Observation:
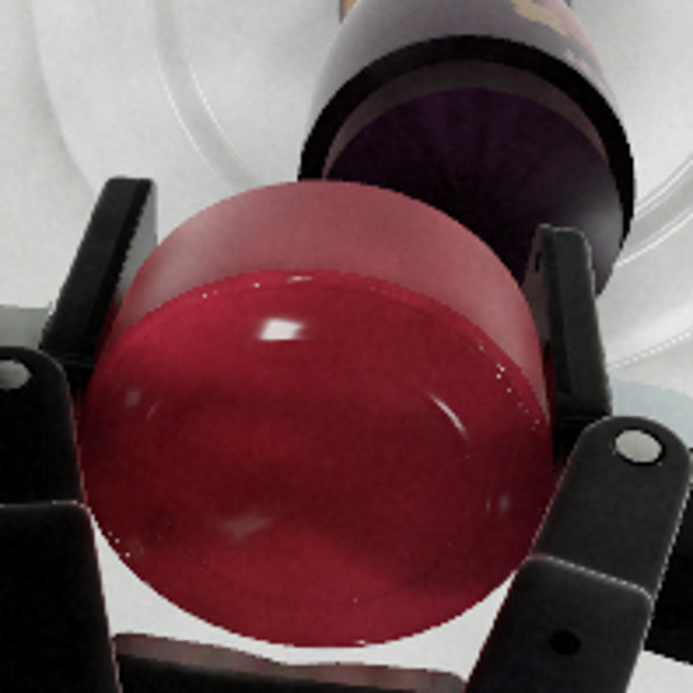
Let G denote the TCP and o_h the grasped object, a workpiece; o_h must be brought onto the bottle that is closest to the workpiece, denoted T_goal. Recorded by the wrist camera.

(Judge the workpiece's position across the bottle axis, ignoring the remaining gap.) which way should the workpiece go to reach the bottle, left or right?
right
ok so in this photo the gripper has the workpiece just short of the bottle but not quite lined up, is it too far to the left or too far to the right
too far to the left
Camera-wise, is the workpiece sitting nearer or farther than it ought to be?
farther
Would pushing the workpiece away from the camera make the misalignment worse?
Yes
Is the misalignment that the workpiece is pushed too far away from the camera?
Yes
